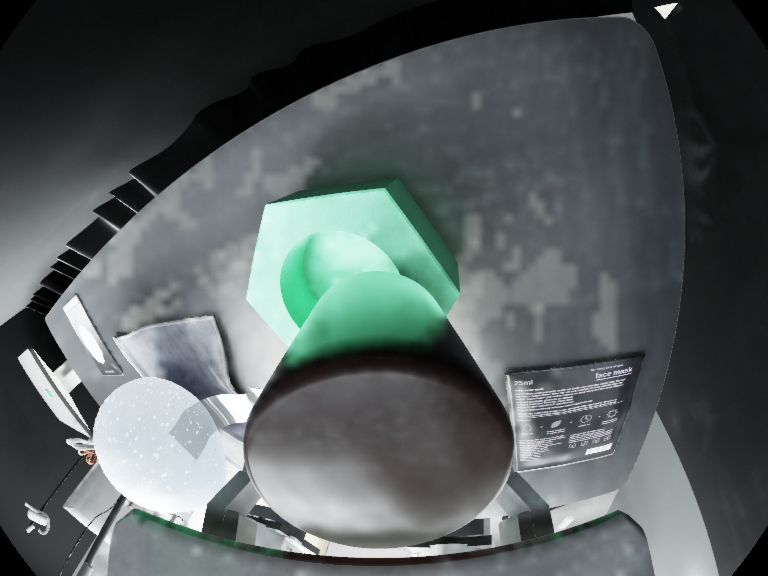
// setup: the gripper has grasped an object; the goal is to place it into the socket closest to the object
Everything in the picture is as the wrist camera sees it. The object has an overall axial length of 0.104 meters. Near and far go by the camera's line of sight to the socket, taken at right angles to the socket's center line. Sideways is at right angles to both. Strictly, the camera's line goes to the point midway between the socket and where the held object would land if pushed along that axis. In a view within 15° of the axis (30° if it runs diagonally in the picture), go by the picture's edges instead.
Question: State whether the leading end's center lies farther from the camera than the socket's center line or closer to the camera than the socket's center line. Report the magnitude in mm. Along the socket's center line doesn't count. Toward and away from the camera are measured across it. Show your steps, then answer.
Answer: Leading end at (377, 343), socket at (339, 297)
Gap along the axis ≈ 20.8 mm
Pushed straight in, it lands at (384, 323)
Its miss has a component of 4.3 px farther from the camera
Scale that way ≈ 1.32 px/mm
Offset = 4.3 / 1.32 = 3.3 mm
Answer: 3.3 mm farther
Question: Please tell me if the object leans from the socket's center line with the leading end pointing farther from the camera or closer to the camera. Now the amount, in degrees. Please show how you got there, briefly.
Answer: Leading end at (377, 343)
50 mm back along its center line: (378, 389)
If it were straight, that would be at (355, 407)
The difference has a component of 22.0 px closer to the camera
At about 1.5 px/mm, that's 22.0 / 1.5 = 14.7 mm
Its back end leans asin(14.7 / 50) = 17° that way, so its leading end points farther from the camera
Answer: 17 degrees farther
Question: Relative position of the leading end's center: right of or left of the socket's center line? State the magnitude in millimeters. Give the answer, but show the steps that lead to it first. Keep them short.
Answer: Leading end at (377, 343), socket at (339, 297)
Gap along the axis ≈ 20.8 mm
Pushed straight in, it lands at (384, 323)
Its miss has a component of 51.5 px right
Scale that way ≈ 1.6 px/mm
Offset = 51.5 / 1.6 = 32.2 mm
Answer: 32.2 mm right
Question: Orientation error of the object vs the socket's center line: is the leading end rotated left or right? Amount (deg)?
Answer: 5 degrees left
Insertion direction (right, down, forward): [0.18, -0.45, 0.88]
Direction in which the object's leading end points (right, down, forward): [-0.02, -0.23, 0.97]
